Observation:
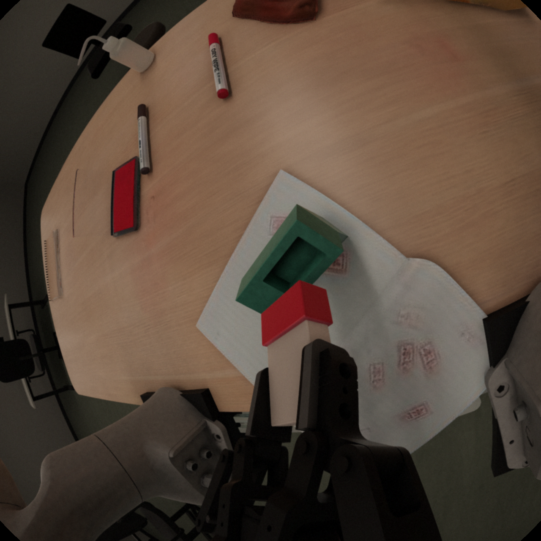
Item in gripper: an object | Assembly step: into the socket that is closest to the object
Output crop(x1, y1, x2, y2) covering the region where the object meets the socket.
crop(180, 210, 400, 430)
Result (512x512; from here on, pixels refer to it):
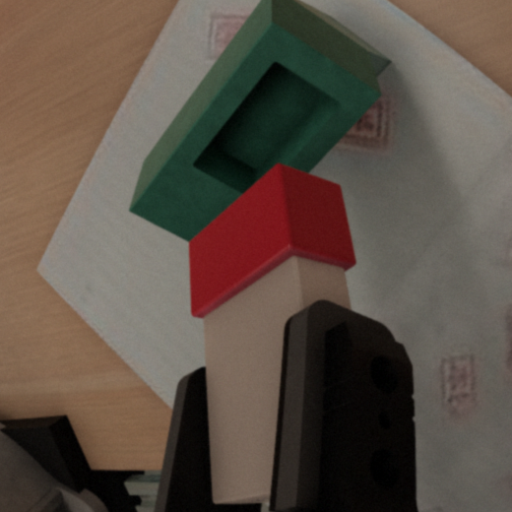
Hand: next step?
Tilt the object's back end 7° left and 16° towards the camera, pivoting on its leading end. Then push it straight in.
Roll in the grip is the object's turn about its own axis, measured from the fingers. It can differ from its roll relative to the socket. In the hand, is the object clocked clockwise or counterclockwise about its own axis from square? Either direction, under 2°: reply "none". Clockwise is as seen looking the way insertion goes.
none
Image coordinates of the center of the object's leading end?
[260, 214]
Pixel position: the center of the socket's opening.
[264, 136]
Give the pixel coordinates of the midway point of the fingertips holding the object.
[276, 381]
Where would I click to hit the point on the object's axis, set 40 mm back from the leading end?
[278, 377]
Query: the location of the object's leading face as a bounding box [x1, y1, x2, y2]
[187, 160, 341, 256]
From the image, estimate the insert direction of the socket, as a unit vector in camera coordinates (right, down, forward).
[0.09, -0.57, 0.82]
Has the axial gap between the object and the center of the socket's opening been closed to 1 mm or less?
No
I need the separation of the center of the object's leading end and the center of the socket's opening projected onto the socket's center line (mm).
32 mm
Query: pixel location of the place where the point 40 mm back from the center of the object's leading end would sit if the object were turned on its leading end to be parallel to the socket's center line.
[254, 354]
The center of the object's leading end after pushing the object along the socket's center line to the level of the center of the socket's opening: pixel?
[263, 137]
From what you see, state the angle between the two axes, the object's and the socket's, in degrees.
18°
